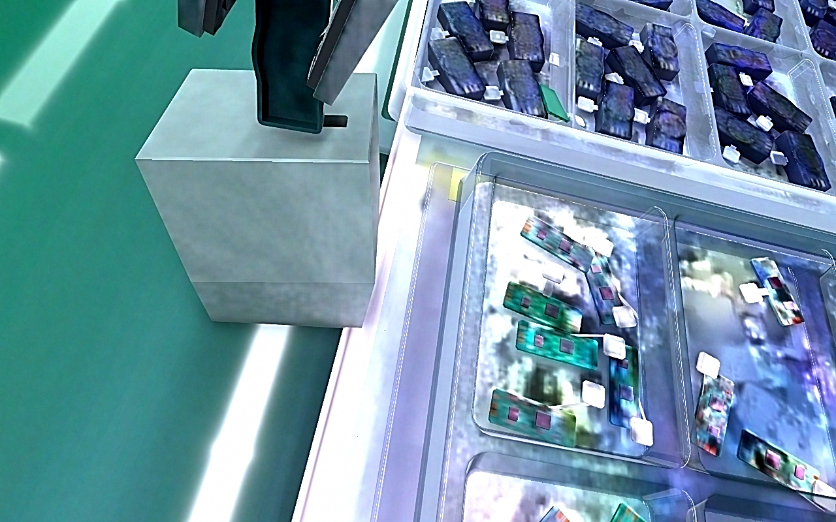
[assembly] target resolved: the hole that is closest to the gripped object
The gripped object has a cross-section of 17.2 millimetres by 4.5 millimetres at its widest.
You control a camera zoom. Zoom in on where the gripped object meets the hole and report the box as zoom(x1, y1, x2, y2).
zoom(150, 0, 390, 240)
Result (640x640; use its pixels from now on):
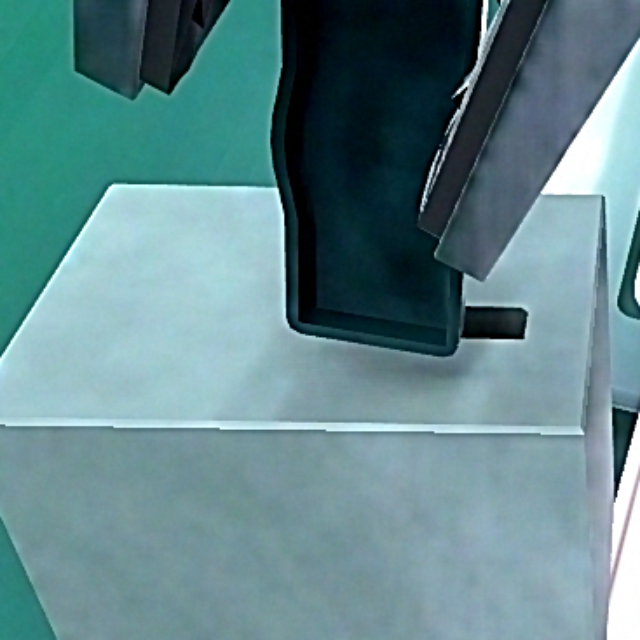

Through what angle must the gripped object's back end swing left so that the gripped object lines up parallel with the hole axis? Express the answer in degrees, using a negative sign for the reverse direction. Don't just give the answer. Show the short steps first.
Leading end at (376,334)
20 mm back along its center line: (383,109)
If it were straight, that would be at (338,115)
The difference has a component of 45.7 px right
At about 12.61 px/mm, that's 45.7 / 12.61 = 3.6 mm
Its back end leans asin(3.6 / 20) = 10° that way, so its leading end points left
Final answer: +10

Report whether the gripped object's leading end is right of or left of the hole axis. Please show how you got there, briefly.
Leading end at (376,334), hole at (431,321)
Gap along the axis ≈ 3.8 mm
Pushed straight in, it lands at (383,370)
Its miss has a component of 55.4 px left
Scale that way ≈ 10.66 px/mm
Offset = 55.4 / 10.66 = 5.2 mm
Final answer: Left

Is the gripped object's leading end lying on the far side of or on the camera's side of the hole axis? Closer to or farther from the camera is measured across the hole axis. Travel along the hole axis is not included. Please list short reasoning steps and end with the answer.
Leading end at (376,334), hole at (431,321)
Gap along the axis ≈ 3.8 mm
Pushed straight in, it lands at (383,370)
Its miss has a component of 43.8 px towards the camera
Scale that way ≈ 5.69 px/mm
Offset = 43.8 / 5.69 = 7.7 mm
Final answer: Camera's side

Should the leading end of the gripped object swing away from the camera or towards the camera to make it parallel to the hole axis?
Away

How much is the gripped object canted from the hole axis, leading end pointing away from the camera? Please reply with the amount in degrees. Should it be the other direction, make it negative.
-4

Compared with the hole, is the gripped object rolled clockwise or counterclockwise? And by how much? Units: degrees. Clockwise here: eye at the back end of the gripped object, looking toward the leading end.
Clockwise, 1°

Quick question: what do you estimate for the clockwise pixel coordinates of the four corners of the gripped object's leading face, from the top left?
(297,310), (463,337), (457,359), (286,331)

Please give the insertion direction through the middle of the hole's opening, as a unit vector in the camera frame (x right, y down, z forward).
[-0.03, 0.69, 0.73]

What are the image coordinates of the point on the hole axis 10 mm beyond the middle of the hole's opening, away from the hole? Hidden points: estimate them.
(417,225)
